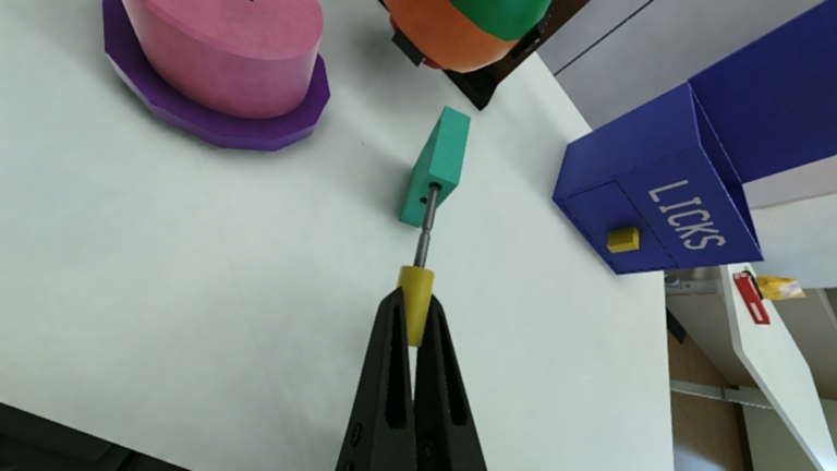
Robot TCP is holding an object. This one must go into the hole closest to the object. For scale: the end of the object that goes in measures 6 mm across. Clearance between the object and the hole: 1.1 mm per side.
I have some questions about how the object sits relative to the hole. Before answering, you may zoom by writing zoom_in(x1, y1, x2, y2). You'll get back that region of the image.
zoom_in(370, 150, 480, 260)
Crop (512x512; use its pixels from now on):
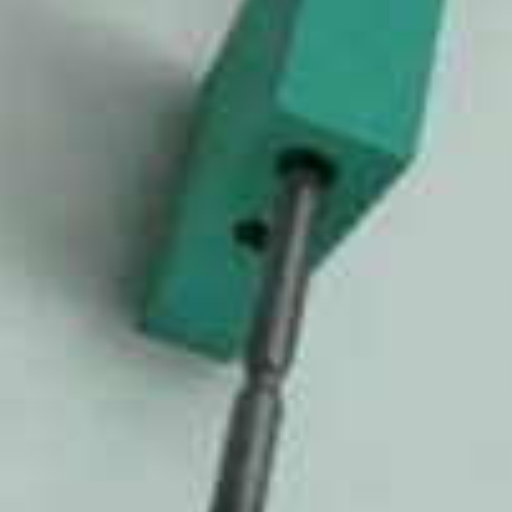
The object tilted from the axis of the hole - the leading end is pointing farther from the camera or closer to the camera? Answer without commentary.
closer
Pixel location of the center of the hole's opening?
(305, 169)
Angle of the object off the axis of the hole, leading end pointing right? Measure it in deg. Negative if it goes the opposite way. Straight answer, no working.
-1
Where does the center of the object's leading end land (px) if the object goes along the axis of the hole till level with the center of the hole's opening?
(306, 166)
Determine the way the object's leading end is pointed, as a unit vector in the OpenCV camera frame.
[0.20, -0.94, 0.28]
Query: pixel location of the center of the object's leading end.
(305, 172)
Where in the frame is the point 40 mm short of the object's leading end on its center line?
(240, 493)
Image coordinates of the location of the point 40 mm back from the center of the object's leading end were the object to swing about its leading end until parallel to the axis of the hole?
(236, 479)
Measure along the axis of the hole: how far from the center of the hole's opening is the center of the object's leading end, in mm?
1.0 mm
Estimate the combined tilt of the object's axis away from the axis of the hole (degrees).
7°
